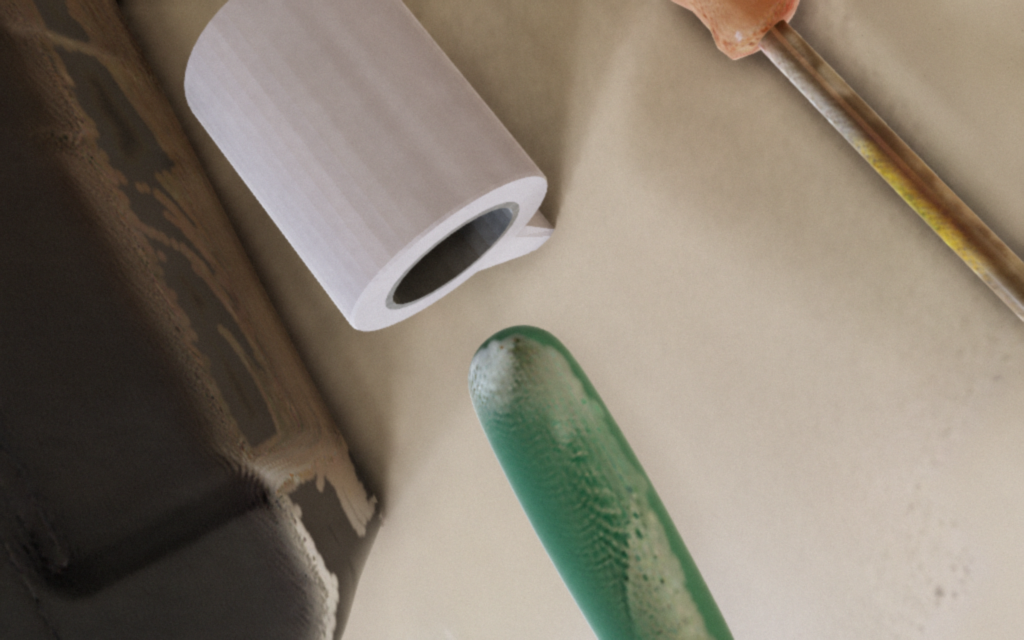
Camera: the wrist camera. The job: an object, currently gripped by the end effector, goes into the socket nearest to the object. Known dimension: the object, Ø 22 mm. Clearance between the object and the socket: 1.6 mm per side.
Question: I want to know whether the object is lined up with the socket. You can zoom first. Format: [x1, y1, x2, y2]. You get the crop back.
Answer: [200, 40, 800, 640]
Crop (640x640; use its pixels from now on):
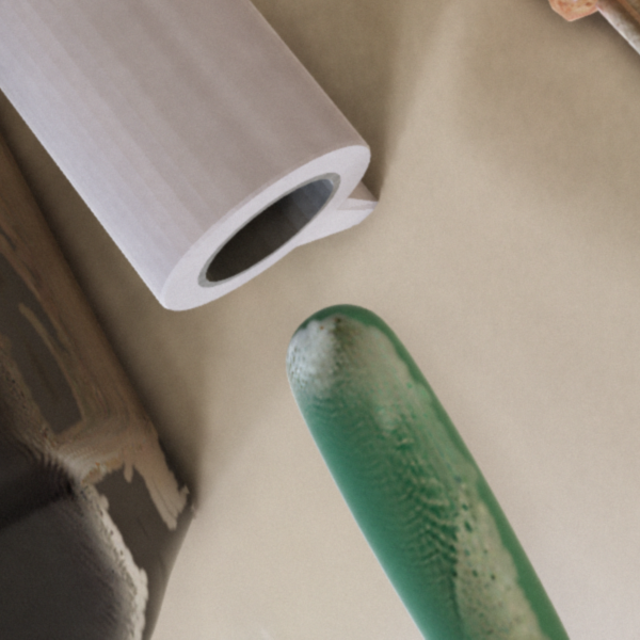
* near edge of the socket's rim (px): [257, 214]
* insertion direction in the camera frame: [-0.61, -0.78, 0.14]
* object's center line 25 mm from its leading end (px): [388, 439]

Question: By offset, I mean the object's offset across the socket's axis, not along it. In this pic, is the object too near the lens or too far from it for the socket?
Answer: Too far

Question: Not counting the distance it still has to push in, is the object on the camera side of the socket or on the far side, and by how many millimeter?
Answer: On the far side, 15.2 mm.
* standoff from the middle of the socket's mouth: 12.9 mm

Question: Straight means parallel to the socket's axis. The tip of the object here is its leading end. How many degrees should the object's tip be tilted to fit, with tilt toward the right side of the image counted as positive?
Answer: -8°

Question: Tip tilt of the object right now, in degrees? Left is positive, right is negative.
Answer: -8°
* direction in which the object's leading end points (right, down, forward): [-0.48, -0.83, 0.27]
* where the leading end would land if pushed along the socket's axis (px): [272, 257]

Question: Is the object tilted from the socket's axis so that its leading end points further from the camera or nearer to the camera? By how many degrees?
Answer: 8 deg further

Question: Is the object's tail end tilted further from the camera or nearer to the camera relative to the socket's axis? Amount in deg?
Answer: 8 deg nearer
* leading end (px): [316, 314]
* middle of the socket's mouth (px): [270, 231]
